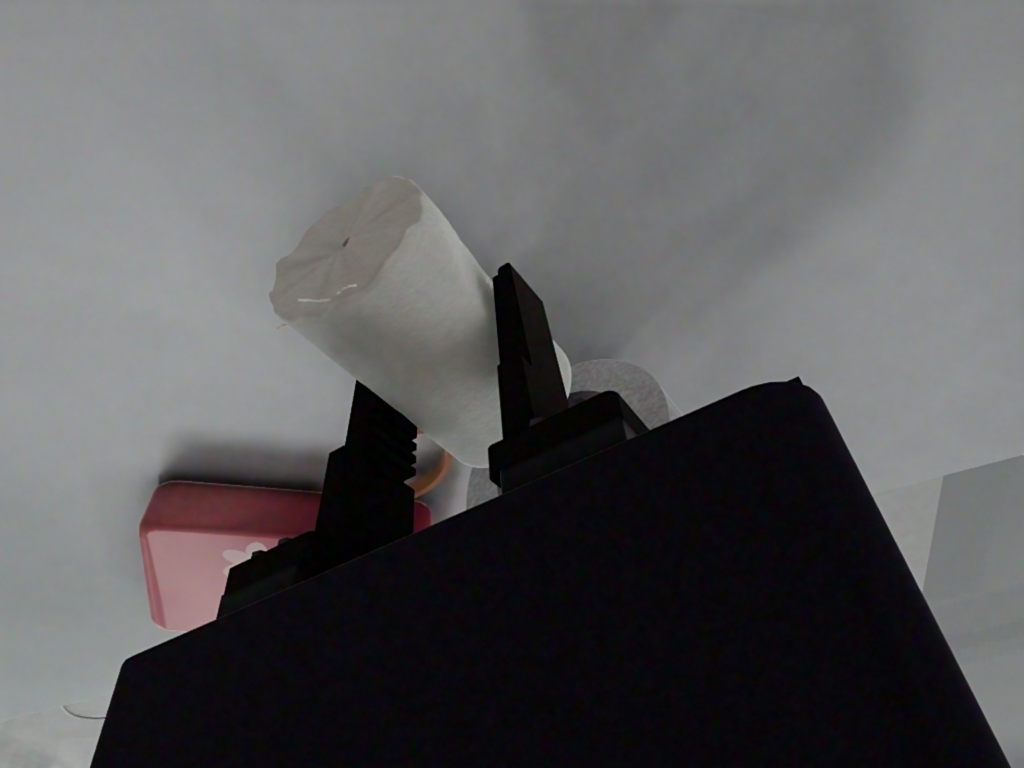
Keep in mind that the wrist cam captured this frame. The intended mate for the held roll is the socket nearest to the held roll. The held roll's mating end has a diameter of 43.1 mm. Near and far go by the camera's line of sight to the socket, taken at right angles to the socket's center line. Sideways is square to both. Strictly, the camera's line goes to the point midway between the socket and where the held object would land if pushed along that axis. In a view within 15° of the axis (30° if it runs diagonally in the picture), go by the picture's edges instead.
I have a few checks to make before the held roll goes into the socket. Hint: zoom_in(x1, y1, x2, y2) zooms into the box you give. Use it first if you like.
zoom_in(210, 100, 680, 570)
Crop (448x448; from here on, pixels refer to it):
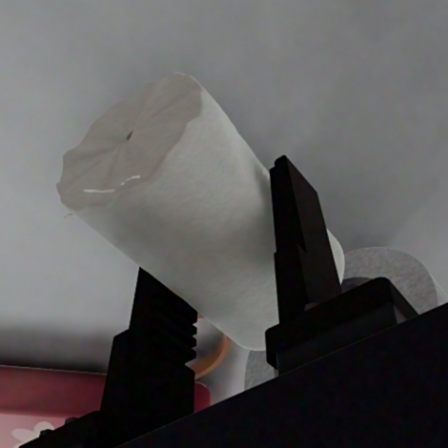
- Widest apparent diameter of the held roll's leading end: 143 px
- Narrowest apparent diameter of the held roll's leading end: 91 px
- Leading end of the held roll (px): (283, 288)
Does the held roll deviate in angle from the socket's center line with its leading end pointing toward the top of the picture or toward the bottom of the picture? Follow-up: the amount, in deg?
0°
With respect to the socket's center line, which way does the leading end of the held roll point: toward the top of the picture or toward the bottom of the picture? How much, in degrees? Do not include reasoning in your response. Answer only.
0°
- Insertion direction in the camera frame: [0.59, 0.59, 0.56]
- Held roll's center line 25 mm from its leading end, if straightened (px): (230, 237)
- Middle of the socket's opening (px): (332, 336)
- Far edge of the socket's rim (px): (300, 306)
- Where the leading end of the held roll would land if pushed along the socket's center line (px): (333, 336)
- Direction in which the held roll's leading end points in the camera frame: [0.55, 0.55, 0.63]
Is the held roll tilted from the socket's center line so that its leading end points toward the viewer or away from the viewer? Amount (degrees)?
5° away
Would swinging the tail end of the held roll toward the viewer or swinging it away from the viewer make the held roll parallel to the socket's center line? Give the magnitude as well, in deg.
5° away
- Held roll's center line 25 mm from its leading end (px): (233, 240)
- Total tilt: 5°
